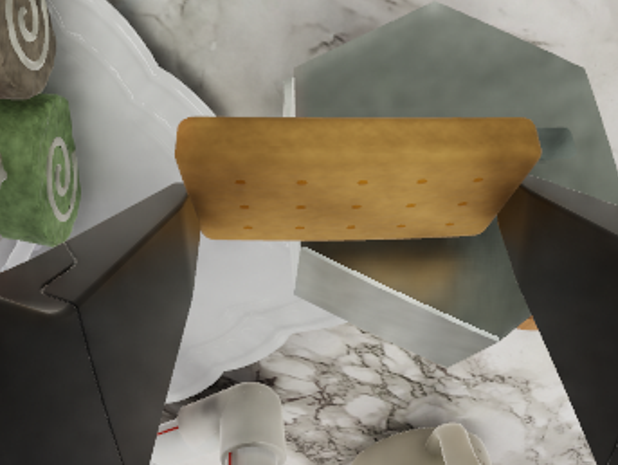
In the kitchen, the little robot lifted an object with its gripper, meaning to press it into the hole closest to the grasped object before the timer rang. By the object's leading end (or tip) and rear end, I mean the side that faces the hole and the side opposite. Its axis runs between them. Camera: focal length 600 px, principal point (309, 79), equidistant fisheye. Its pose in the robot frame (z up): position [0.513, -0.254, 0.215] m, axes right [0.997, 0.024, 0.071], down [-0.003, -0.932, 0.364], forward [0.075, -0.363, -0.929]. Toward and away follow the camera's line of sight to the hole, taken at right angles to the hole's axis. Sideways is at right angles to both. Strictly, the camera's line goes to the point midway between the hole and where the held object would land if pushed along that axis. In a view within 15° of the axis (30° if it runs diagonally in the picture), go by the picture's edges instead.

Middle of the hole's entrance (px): (467, 146)
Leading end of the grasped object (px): (345, 225)
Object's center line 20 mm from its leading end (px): (359, 183)
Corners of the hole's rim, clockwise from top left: (343, 132), (569, 126), (578, 158), (346, 167)
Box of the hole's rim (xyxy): [343, 126, 578, 167]
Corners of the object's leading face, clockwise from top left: (206, 208), (475, 205), (480, 237), (204, 242)
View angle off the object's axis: 23°
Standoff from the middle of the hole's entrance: 8 mm
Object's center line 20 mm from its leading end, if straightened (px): (358, 184)
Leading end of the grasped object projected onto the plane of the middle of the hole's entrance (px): (341, 238)
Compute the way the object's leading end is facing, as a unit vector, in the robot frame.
[0.00, -0.84, -0.55]
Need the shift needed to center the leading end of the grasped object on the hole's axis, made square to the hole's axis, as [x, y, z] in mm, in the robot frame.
[32.0, 12.2, -18.0]
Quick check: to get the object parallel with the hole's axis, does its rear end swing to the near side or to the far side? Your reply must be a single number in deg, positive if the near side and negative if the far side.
1
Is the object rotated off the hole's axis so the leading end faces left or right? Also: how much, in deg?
0°
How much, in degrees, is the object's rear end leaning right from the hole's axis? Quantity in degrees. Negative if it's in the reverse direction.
0
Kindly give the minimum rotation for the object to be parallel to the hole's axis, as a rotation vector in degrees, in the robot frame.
[1, 0, 0]
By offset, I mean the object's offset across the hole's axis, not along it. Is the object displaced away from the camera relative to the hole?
No
